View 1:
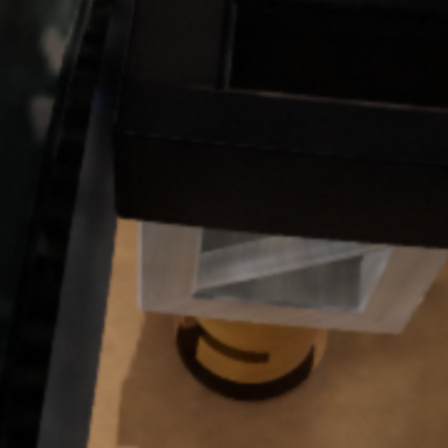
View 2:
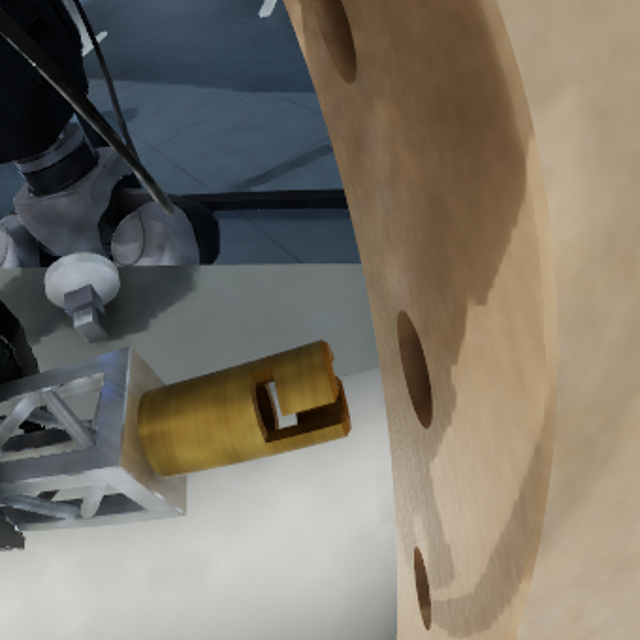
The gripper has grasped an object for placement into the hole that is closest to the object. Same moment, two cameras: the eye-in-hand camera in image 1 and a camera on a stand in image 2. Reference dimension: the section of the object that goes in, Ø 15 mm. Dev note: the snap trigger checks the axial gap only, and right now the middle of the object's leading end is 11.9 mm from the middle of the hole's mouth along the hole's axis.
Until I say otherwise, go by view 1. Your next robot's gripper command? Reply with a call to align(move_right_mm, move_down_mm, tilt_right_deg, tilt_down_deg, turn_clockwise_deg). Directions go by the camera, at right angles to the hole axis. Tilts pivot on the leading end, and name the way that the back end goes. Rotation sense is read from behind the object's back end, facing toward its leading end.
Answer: align(0.9, -1.8, -2, 7, 0)

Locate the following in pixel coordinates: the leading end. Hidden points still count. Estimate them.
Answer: (249, 321)

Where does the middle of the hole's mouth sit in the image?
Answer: (251, 327)

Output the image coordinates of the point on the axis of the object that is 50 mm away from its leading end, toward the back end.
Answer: (309, 89)

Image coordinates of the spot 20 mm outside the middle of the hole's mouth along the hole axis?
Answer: (262, 288)

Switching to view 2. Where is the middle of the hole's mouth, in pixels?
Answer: (414, 369)

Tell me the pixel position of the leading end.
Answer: (340, 386)

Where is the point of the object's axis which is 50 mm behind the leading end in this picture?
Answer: (62, 452)

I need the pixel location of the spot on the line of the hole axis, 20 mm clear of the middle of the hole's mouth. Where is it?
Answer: (288, 400)

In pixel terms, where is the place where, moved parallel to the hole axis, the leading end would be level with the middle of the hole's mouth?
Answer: (416, 366)

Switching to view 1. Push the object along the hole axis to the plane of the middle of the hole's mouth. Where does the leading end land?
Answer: (243, 341)
